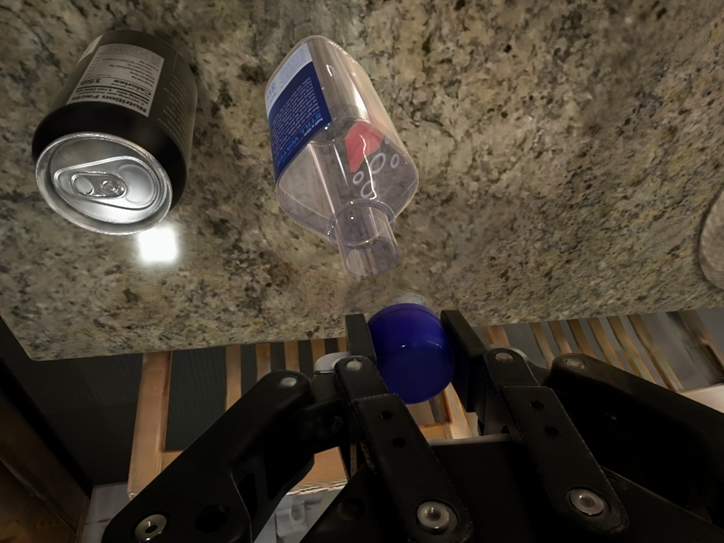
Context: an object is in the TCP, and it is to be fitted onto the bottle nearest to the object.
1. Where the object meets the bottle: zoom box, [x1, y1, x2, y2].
[260, 200, 510, 450]
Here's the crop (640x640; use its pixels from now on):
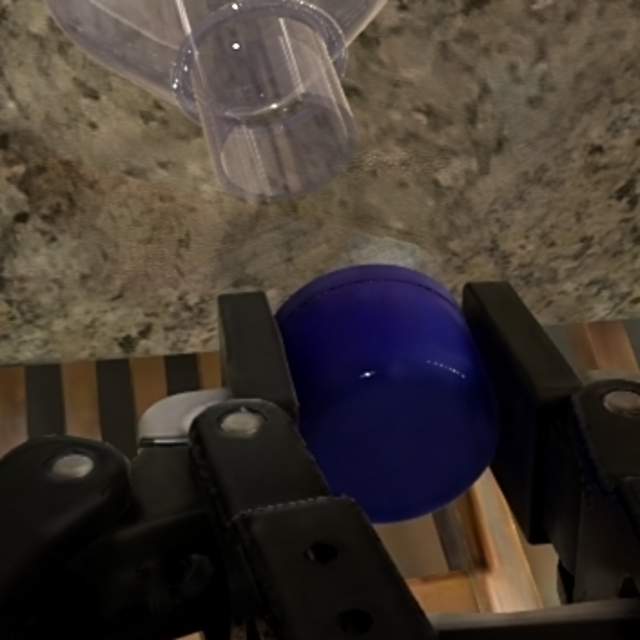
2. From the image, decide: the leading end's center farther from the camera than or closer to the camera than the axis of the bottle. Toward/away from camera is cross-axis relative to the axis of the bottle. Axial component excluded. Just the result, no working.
Farther
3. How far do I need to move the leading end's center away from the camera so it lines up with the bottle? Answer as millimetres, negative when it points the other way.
-7.0
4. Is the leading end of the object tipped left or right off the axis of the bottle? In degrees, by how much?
2 degrees right
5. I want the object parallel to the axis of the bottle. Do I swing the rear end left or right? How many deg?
2 degrees right
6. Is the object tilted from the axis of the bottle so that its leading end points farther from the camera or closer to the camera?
Farther
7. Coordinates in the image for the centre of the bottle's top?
(284, 149)
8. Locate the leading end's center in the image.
(364, 348)
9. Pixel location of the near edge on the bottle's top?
(267, 96)
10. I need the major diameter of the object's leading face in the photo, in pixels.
208
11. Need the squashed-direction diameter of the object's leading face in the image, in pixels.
161
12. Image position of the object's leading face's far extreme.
(386, 422)
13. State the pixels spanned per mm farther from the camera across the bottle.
4.2
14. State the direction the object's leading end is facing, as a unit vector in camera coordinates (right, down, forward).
[-0.10, -0.50, 0.86]
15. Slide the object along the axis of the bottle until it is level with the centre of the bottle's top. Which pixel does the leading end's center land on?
(306, 172)
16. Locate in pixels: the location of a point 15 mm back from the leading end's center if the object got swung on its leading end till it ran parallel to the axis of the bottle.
(392, 434)
